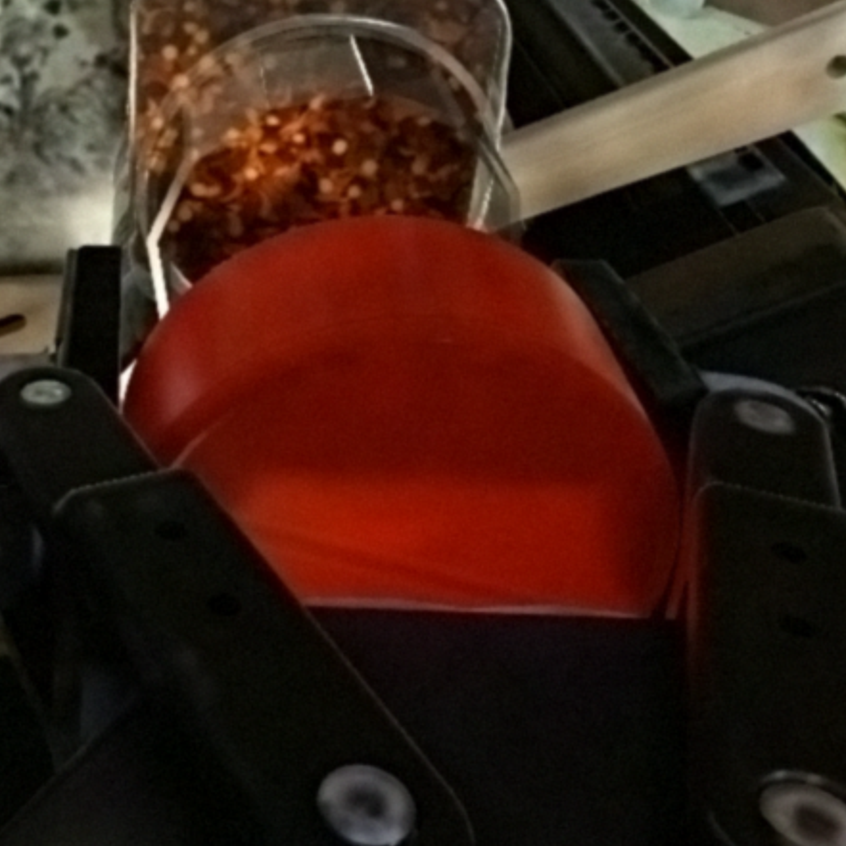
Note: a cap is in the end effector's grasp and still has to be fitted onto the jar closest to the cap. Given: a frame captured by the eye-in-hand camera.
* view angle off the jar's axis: 31 deg
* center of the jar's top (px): (334, 260)
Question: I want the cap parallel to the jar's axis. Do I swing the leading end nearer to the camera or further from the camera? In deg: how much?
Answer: 0 deg
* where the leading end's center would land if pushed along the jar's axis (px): (334, 300)
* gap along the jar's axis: 0.028 m
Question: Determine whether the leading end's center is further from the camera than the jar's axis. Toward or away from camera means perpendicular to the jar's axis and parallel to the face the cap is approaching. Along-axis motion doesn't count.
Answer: yes
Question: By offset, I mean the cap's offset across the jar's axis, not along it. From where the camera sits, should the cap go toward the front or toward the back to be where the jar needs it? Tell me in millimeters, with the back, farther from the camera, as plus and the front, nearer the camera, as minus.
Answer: -6 mm
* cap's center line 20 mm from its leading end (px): (391, 552)
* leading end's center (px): (363, 430)
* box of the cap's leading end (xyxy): [122, 215, 613, 607]
